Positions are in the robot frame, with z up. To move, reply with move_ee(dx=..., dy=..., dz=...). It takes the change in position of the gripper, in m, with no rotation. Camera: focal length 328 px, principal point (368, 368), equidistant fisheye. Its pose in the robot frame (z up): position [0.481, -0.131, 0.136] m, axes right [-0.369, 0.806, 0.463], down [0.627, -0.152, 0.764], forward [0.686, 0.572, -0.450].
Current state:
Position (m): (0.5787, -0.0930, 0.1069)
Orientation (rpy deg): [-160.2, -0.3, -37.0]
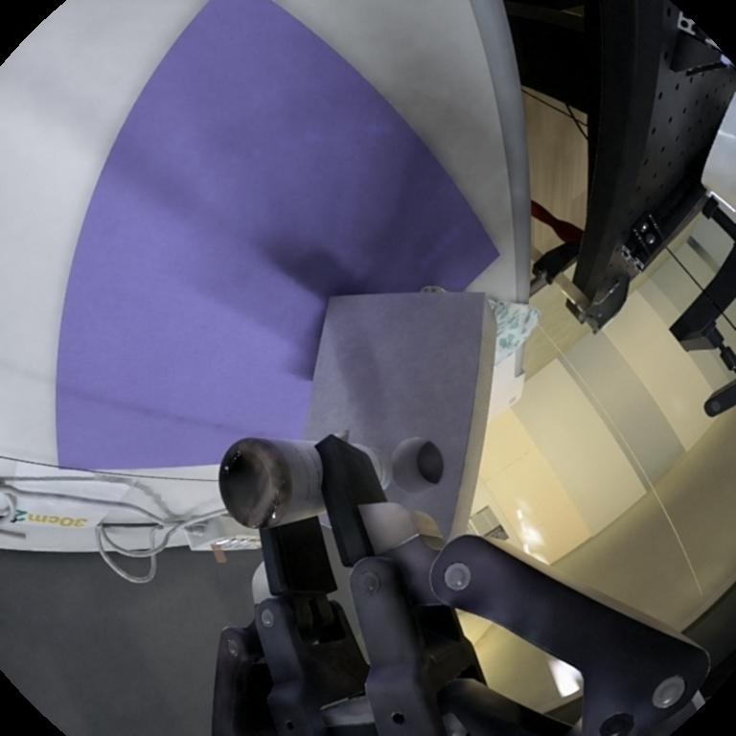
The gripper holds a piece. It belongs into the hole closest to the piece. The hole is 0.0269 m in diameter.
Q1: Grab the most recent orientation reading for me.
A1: [-160.2, -0.3, -37.0]

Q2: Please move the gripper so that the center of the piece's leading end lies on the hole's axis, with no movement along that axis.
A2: move_ee(dx=-0.0117, dy=0.0074, dz=0.0068)
